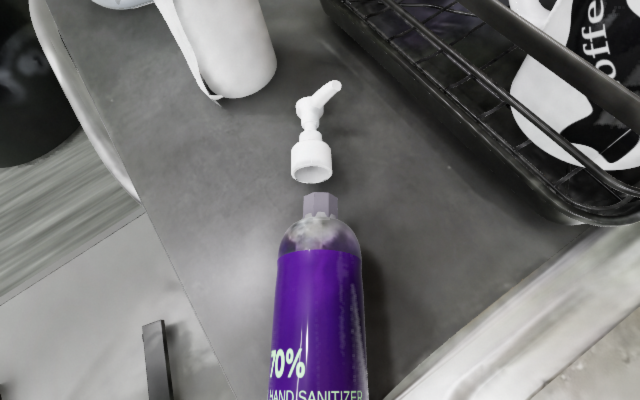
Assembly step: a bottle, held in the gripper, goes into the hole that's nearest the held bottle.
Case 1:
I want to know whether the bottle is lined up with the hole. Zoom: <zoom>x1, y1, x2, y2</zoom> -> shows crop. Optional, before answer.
<zoom>210, 100, 420, 310</zoom>
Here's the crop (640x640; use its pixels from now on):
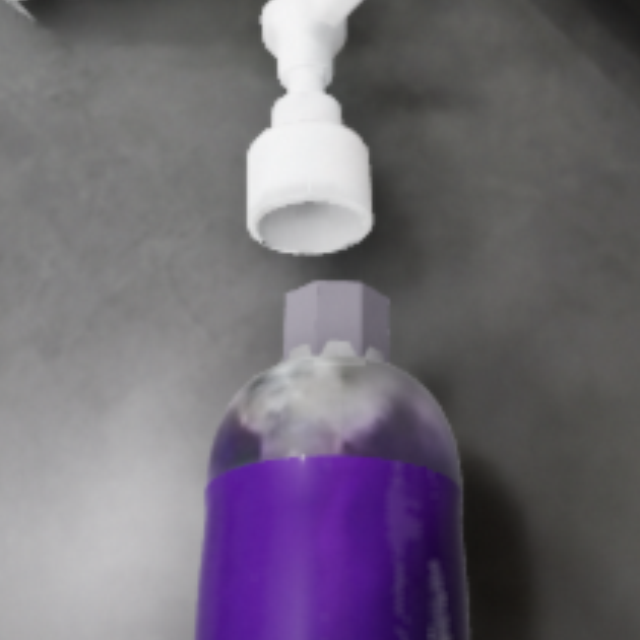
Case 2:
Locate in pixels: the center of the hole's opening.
x=310, y=227
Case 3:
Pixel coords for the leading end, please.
x=335, y=305
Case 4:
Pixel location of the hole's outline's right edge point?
x=364, y=225
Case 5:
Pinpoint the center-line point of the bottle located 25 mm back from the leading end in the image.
x=335, y=421
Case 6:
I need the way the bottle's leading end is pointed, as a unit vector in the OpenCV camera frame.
[0.01, -0.89, 0.46]
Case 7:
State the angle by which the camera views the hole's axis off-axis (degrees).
63
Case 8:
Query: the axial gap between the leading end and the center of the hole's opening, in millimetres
21.5
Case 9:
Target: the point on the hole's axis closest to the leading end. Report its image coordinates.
x=313, y=319
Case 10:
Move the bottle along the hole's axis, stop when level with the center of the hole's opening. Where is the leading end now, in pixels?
x=331, y=211
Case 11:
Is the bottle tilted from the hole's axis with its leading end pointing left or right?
Right
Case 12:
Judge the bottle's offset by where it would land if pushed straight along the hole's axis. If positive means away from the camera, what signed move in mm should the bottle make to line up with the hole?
+6.8 mm
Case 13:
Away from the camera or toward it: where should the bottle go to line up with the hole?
Away from it
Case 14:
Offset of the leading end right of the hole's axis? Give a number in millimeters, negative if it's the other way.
+4.7
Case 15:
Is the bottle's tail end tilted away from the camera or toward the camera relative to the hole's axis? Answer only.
Toward
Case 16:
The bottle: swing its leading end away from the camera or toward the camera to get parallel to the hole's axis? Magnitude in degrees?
5 degrees toward
